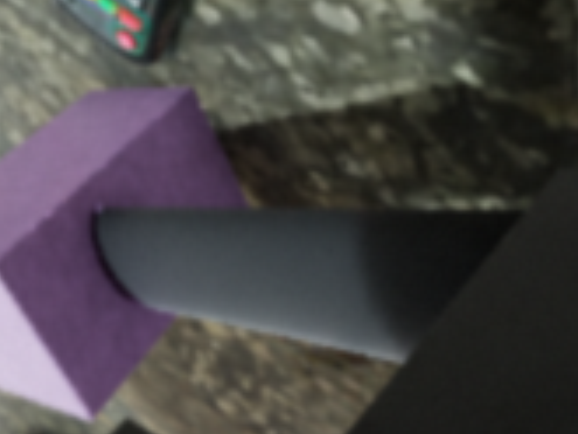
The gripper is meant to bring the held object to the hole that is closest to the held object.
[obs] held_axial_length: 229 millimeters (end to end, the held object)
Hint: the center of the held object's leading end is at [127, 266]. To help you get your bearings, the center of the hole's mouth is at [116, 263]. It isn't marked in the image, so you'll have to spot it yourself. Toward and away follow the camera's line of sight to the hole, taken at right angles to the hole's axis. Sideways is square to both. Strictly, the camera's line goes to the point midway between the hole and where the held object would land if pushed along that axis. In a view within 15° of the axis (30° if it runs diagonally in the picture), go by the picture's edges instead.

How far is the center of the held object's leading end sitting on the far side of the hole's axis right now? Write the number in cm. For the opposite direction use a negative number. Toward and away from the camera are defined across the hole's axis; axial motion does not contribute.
-0.03
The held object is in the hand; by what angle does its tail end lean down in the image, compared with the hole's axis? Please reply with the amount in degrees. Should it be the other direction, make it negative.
-1
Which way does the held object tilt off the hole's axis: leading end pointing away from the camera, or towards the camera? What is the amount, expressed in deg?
away, 13 degrees
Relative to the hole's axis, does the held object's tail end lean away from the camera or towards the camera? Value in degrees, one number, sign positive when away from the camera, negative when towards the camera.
-13
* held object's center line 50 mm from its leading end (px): [219, 280]
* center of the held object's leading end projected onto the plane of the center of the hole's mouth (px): [115, 264]
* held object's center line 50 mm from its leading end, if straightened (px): [251, 287]
